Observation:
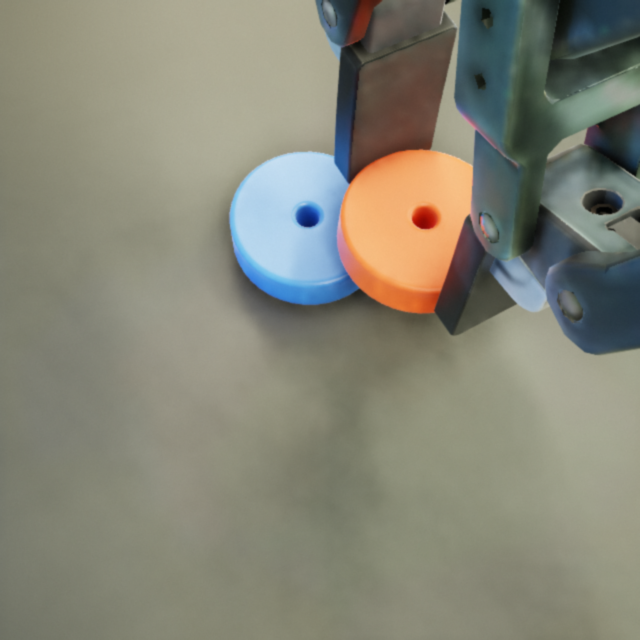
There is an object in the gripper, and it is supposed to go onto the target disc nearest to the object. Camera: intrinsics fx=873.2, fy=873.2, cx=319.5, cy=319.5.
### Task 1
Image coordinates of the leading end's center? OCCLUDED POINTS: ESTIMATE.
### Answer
(416, 243)

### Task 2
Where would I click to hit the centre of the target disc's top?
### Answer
(307, 215)

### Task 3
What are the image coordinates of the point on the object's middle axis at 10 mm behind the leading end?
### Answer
(424, 217)

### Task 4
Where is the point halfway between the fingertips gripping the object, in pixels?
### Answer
(429, 231)

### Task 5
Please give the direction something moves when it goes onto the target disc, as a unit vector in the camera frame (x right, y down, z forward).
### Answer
[-0.01, 0.43, 0.90]

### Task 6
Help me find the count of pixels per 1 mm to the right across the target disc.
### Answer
4.5

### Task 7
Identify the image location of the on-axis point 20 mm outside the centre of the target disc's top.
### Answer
(307, 161)

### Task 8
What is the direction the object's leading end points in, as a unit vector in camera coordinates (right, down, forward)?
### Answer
[-0.06, 0.46, 0.89]

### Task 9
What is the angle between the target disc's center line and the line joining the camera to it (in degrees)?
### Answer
32.5

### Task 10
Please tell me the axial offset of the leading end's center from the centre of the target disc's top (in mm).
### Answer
2.0

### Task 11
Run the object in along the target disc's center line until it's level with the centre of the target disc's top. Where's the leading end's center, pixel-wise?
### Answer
(415, 248)

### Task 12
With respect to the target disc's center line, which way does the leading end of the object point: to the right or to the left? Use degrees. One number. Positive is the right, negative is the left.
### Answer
-3.0

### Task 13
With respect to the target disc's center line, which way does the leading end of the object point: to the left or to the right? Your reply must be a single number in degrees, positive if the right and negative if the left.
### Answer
-3.0

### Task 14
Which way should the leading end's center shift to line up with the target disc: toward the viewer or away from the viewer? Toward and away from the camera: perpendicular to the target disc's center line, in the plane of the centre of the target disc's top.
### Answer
away

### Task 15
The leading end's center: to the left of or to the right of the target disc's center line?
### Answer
right

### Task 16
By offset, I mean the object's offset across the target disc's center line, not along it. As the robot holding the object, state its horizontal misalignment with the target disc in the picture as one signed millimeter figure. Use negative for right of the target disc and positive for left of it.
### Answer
-24.1 mm

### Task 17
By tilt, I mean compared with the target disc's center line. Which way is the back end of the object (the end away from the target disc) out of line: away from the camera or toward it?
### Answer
Away from the camera
